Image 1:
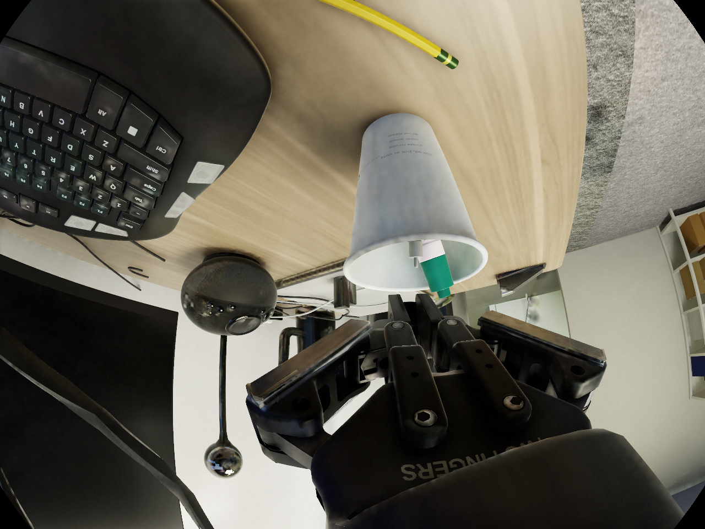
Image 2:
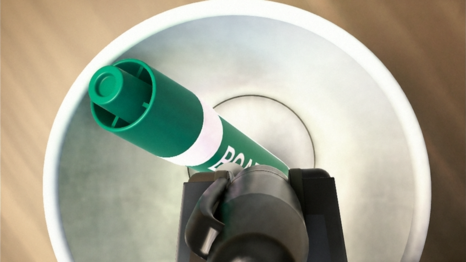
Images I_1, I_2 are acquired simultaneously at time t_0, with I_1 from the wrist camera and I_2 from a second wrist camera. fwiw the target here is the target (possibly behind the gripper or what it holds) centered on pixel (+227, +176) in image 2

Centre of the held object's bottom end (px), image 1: (406, 303)
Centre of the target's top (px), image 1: (416, 267)
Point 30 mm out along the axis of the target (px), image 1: (421, 315)
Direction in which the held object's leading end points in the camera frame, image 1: [-0.02, -0.94, 0.34]
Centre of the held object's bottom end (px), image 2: (261, 197)
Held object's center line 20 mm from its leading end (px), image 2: (259, 216)
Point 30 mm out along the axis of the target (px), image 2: (209, 197)
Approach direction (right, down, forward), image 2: [0.09, -0.02, 1.00]
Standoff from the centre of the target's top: 23.0 mm
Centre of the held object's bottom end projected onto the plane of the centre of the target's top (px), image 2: (264, 182)
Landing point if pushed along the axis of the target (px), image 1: (403, 267)

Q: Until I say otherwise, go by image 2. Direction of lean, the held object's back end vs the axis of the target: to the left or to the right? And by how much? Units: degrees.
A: 1° right

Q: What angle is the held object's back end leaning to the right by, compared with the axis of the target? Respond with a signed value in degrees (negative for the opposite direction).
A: +1

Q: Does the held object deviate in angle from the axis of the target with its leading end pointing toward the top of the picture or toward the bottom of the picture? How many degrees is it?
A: 2° down

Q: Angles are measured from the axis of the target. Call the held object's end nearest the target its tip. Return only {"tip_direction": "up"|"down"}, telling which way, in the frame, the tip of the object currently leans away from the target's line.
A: {"tip_direction": "down"}

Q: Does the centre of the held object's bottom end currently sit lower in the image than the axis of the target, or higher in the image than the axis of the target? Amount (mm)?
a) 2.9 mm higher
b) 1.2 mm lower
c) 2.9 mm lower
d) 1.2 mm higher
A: b

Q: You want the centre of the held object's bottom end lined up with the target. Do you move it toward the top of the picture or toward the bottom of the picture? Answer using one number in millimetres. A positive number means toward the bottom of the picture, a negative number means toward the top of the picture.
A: -1.2
